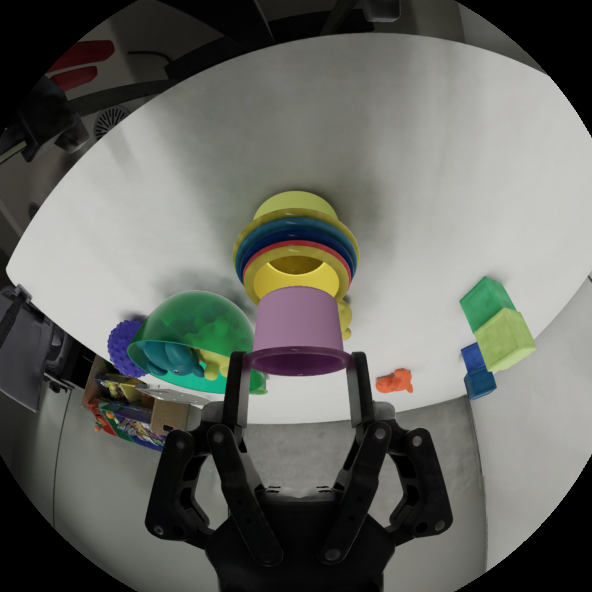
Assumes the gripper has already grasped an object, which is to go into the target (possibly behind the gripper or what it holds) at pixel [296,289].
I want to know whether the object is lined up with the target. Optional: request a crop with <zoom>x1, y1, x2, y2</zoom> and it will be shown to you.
<zoom>220, 220, 420, 420</zoom>
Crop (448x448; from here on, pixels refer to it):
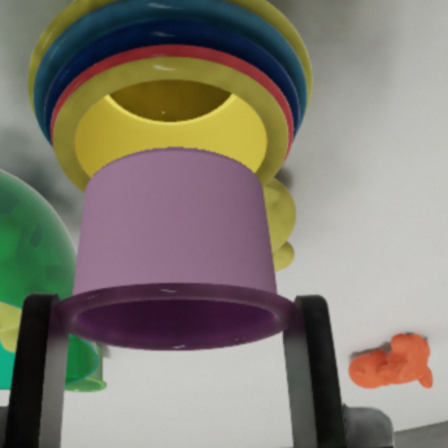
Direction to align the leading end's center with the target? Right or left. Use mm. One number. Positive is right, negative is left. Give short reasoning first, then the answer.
Leading end at (174,190), target at (170,156)
Gap along the axis ≈ 8.6 mm
Pushed straight in, it lands at (173,165)
Its miss has a component of 3.0 px right
Scale that way ≈ 3.58 px/mm
Offset = 3.0 / 3.58 = 0.8 mm
=> -0.8
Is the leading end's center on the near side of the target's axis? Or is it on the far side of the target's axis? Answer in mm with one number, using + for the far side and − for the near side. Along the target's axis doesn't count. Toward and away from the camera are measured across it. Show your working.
Leading end at (174,190), target at (170,156)
Gap along the axis ≈ 8.6 mm
Pushed straight in, it lands at (173,165)
Its miss has a component of 10.0 px to the far side
Scale that way ≈ 2.3 px/mm
Offset = 10.0 / 2.3 = 4.3 mm
=> 4.3
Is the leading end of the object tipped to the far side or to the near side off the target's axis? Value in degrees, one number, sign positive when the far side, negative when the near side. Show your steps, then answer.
Leading end at (174,190)
30 mm back along its center line: (175,296)
If it were straight, that would be at (175,289)
The difference has a component of 7.3 px to the far side
At about 1.75 px/mm, that's 7.3 / 1.75 = 4.2 mm
Its rear end leans asin(4.2 / 30) = 8° that way, so its leading end points to the near side
=> -8
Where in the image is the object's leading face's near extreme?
(174,143)
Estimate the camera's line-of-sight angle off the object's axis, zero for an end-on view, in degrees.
61°
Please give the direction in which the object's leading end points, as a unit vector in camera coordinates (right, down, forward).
[0.00, -0.86, 0.51]
